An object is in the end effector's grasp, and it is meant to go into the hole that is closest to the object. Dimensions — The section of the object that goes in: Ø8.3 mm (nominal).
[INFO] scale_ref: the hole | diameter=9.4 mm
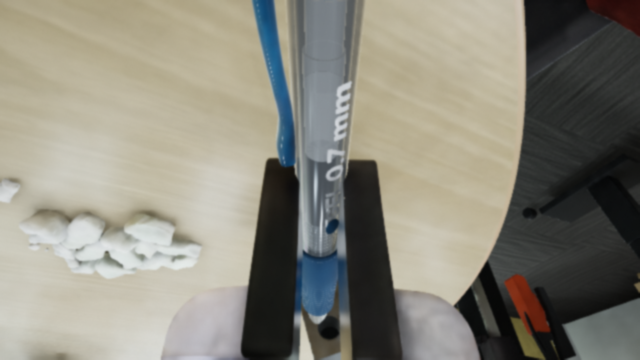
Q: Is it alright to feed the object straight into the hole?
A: No. Tilt the object's tail end 3° left, pivoting on its leading end. Move the object 4.2 mm right. Then slide it straight in.
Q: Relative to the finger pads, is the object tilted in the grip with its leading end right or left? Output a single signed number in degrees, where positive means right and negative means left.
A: +1
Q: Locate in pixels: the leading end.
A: [317, 319]
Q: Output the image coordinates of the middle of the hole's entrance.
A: [329, 327]
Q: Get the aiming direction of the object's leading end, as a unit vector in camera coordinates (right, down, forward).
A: [-0.01, 0.66, 0.75]
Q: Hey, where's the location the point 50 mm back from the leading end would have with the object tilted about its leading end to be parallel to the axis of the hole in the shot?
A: [306, 254]
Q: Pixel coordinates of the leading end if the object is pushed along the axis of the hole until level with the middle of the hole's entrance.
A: [319, 329]
